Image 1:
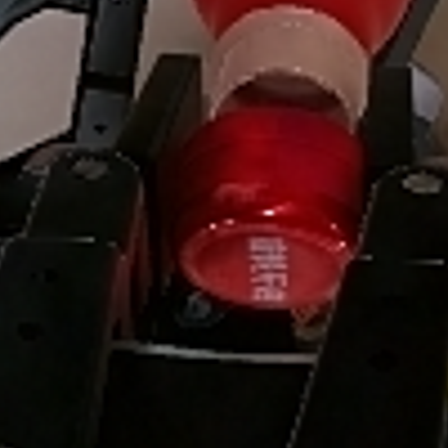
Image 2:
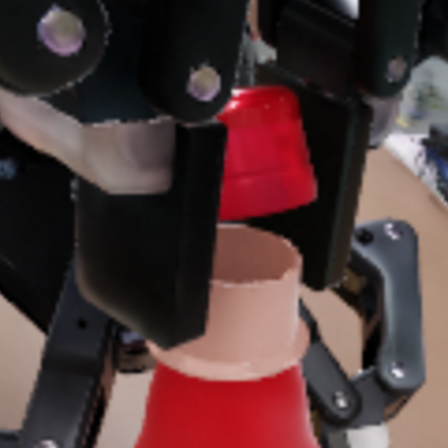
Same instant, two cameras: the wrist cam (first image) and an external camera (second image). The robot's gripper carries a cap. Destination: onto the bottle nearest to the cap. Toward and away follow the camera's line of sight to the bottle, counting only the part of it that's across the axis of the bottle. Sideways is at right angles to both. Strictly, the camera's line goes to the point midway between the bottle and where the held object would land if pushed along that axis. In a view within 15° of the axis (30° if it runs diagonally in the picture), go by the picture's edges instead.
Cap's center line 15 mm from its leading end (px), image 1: (270, 245)
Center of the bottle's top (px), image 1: (282, 133)
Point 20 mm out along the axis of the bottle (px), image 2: (235, 145)
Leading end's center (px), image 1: (277, 163)
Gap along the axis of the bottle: 9 mm
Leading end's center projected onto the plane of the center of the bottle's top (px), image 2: (233, 252)
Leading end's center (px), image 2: (235, 206)
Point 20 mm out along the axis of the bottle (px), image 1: (272, 204)
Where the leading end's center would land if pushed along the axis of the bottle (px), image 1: (281, 133)
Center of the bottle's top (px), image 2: (232, 252)
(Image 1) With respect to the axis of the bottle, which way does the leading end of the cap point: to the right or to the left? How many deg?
Left, 3°
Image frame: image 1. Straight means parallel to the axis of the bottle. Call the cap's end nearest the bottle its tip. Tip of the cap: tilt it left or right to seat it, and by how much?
Right by 3°
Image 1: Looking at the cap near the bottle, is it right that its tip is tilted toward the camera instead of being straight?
Yes
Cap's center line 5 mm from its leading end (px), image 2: (228, 177)
